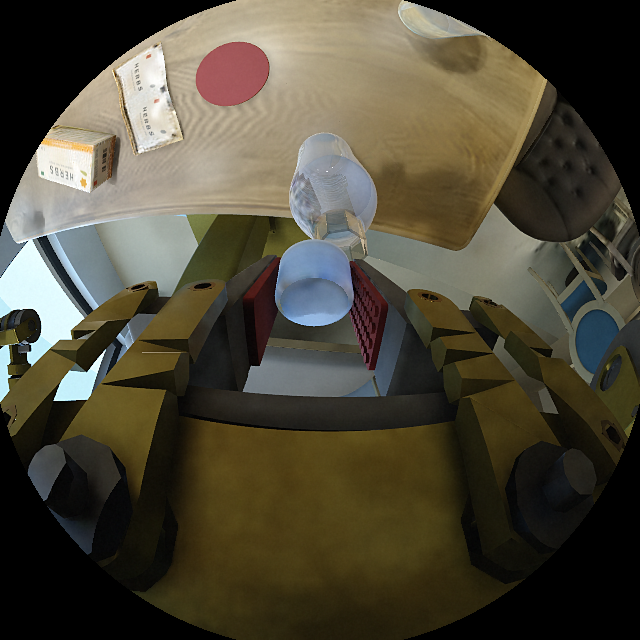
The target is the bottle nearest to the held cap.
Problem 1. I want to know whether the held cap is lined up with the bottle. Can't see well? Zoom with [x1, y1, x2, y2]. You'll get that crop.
[220, 170, 430, 380]
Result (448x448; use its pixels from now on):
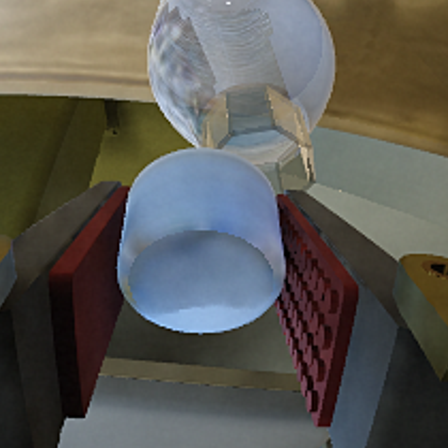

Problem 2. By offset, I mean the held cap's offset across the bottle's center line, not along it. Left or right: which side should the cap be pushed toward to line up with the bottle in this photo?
right

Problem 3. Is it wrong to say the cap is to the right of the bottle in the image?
Yes

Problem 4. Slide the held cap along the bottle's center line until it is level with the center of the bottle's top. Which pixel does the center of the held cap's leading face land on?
(201, 180)

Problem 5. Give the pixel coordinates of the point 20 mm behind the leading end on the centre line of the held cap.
(201, 275)

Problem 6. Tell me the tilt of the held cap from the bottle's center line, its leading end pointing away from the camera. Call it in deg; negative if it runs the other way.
3

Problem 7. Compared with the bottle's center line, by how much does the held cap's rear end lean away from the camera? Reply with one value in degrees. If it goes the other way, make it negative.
-3

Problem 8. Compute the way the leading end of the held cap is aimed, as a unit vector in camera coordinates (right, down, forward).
[-0.01, -0.77, 0.64]

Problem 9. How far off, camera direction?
1 mm too far from the camera.

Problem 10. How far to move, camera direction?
1 mm toward the camera.

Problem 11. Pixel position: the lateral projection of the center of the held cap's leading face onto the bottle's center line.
(264, 201)

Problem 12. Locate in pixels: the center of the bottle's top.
(260, 173)

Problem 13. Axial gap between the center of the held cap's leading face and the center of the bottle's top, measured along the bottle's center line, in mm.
10 mm

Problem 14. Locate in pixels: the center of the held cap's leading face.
(201, 209)
